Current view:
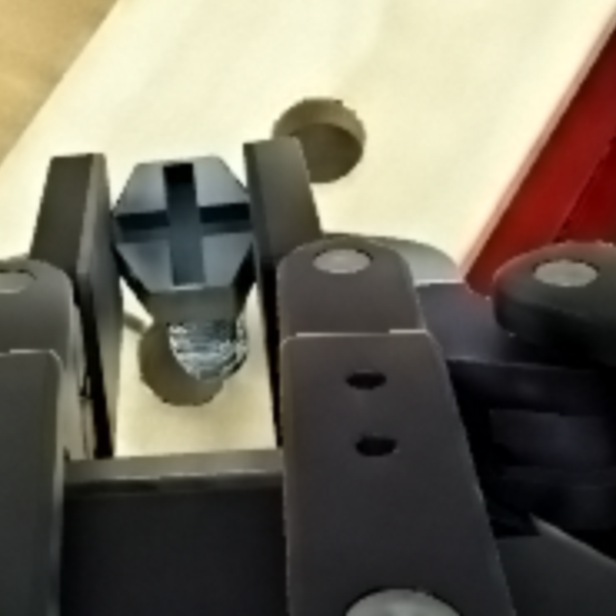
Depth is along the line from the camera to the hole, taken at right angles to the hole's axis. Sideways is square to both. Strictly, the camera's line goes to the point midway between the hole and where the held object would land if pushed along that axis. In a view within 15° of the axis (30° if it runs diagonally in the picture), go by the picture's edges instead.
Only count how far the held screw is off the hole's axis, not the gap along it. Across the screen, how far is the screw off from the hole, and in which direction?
4 mm to the right
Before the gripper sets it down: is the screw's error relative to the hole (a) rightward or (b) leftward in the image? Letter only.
a
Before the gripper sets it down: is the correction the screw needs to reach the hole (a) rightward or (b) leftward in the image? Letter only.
b
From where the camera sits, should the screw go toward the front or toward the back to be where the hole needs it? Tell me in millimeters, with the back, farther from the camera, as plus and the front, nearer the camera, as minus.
+3 mm
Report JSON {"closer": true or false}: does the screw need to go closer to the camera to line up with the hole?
{"closer": false}
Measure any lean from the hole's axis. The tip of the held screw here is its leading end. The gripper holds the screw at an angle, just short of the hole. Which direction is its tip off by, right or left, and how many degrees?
Left, 4 degrees
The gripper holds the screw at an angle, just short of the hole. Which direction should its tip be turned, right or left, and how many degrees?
Right, 4 degrees
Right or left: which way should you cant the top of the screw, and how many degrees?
Left, 4 degrees
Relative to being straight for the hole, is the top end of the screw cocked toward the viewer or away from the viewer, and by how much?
Away from the viewer, 2°
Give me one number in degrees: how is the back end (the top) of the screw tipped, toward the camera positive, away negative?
-2°
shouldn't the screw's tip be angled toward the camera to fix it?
no
